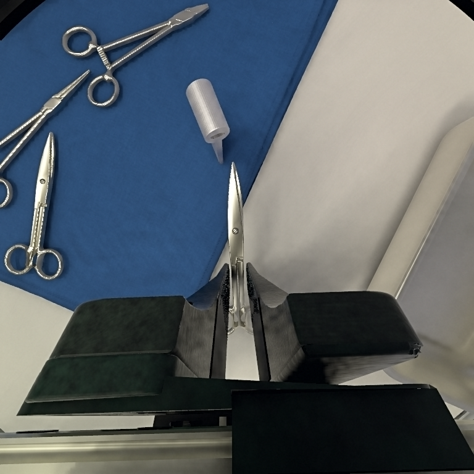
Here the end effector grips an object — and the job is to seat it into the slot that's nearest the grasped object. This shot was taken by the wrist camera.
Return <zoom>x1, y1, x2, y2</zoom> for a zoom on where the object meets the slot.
<zoom>200, 110, 300, 210</zoom>
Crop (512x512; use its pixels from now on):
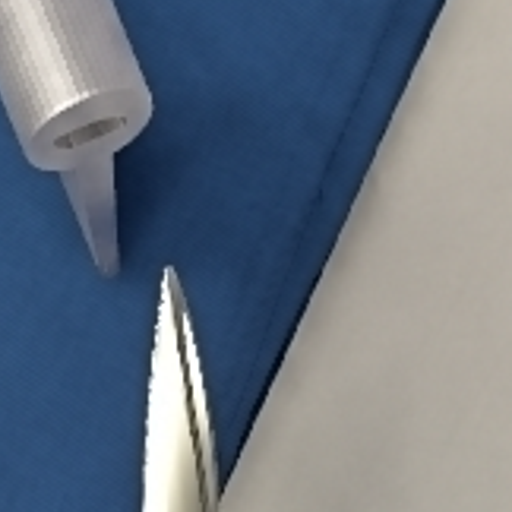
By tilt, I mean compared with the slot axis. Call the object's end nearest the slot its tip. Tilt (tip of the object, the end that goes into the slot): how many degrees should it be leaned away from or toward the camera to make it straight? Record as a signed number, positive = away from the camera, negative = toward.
11°
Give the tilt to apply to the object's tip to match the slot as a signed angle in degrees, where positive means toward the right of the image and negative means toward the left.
-21°
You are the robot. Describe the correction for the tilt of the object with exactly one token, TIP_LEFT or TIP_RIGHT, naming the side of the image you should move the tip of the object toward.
TIP_LEFT
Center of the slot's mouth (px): x=90, y=132
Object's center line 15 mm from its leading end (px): x=174, y=385
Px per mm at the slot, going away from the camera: 3.6
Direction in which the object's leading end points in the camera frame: [-0.04, -0.96, -0.27]
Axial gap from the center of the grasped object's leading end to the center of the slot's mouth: 19.4 mm
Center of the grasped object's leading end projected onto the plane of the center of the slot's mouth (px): x=111, y=123
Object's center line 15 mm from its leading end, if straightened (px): x=213, y=373
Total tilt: 23°
